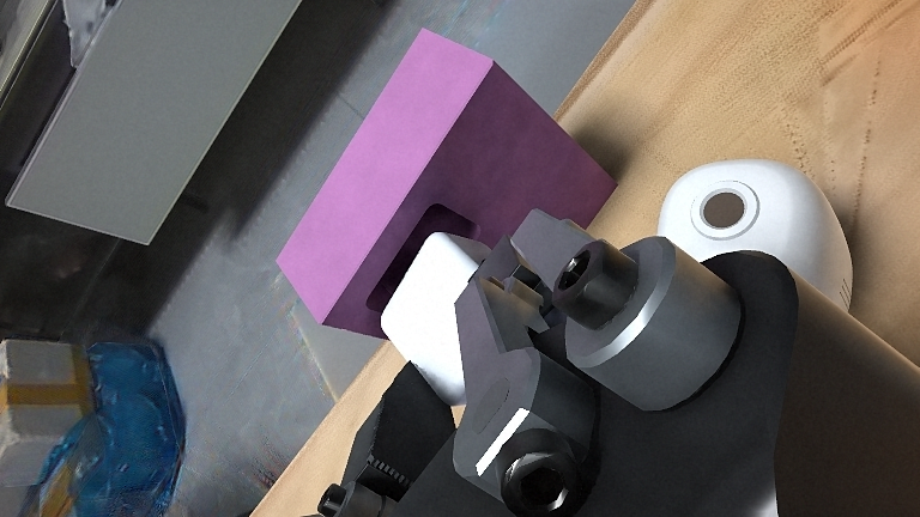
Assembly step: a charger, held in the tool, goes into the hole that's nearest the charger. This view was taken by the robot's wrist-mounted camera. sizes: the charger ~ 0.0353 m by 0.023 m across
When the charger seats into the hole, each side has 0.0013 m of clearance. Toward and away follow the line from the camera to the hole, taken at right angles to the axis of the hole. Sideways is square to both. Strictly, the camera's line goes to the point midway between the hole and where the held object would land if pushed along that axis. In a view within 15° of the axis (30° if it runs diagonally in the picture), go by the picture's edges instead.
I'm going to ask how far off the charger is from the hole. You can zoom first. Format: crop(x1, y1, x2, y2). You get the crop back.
crop(320, 150, 560, 390)
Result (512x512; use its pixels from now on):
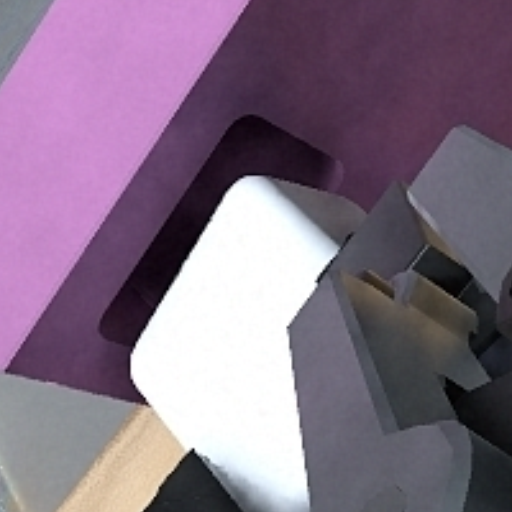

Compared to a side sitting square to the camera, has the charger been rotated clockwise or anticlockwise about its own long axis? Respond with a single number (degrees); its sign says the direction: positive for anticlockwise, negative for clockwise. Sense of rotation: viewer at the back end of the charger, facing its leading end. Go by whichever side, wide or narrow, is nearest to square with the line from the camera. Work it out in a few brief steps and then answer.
Across its leading end, its midline runs from (175, 362) to (285, 181)
Square to the camera, that would run from (146, 351) to (311, 198)
So it's rolled about 25° anticlockwise
=> 25

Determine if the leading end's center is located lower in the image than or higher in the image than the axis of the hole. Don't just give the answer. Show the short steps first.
Leading end at (229, 274), hole at (225, 248)
Gap along the axis ≈ 3.5 mm
Pushed straight in, it lands at (216, 261)
Its miss has a component of 15.9 px toward the bottom of the picture
Scale that way ≈ 6.98 px/mm
Offset = 15.9 / 6.98 = 2.3 mm
=> Lower

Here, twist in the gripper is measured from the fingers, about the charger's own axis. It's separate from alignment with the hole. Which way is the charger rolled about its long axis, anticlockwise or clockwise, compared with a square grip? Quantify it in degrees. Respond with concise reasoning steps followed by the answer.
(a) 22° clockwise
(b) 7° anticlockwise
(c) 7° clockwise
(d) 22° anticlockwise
Across its leading end, its midline runs from (175, 362) to (285, 181)
Square in the fingers, that would run from (166, 360) to (294, 184)
So it's rolled about 7° anticlockwise
=> b

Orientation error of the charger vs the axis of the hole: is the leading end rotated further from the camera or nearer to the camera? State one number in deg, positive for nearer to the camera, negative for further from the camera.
4

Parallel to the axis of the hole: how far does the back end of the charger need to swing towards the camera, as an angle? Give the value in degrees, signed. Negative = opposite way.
4

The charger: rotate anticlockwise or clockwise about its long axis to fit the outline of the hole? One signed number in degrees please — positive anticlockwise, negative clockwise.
-8

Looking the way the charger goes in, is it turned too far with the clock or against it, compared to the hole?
Against it
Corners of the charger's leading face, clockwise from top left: (232, 167), (334, 194), (227, 366), (119, 357)
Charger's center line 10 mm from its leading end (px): (269, 316)
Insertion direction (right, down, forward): [-0.57, -0.51, 0.65]
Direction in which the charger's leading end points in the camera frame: [-0.58, -0.56, 0.60]
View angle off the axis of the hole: 48°
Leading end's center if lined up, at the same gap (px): (239, 261)
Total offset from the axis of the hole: 2.3 mm
